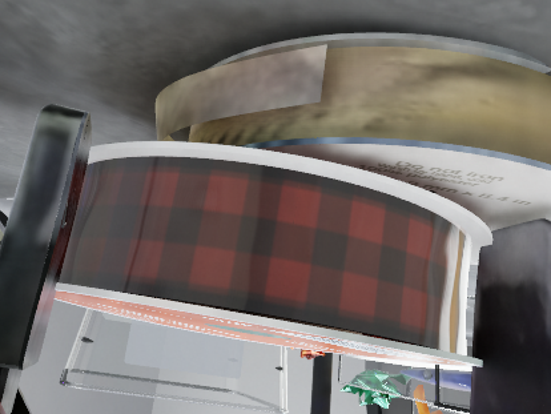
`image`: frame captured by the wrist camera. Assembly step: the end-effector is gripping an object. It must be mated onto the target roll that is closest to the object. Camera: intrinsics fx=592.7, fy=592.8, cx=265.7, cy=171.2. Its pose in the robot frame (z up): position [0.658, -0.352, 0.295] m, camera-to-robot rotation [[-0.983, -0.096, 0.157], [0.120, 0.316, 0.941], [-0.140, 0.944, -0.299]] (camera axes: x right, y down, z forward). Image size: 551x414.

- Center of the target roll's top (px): (319, 215)
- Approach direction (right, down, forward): [0.14, -0.94, 0.30]
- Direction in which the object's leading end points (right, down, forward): [0.16, -0.94, 0.30]
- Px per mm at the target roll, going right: 4.3
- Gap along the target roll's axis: 2.1 mm
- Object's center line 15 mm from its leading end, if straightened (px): (259, 284)
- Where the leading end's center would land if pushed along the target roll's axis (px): (269, 212)
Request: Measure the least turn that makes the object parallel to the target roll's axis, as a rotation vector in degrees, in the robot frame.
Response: [0, -1, 0]
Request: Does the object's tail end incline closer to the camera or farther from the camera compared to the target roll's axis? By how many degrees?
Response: 0°
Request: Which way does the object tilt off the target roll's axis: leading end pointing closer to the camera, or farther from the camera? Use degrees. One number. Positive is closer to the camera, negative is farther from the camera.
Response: 0
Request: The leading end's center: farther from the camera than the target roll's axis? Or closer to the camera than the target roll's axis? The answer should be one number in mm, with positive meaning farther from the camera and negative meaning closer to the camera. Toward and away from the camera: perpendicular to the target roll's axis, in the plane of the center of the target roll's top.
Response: 3.8
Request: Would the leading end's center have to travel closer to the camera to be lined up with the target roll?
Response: Yes
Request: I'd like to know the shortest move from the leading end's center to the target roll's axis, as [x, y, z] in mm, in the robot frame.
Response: [-12.0, -2.5, 0.0]
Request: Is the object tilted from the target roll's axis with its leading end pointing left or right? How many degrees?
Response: 1° right
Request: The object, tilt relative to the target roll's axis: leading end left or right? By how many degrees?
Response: 1° right
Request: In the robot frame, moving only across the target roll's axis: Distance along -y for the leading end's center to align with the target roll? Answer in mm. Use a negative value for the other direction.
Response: 2.5
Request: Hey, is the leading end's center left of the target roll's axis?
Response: Yes
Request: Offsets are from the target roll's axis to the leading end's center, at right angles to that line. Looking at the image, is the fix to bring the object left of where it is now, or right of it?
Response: The fix is to bring it right.
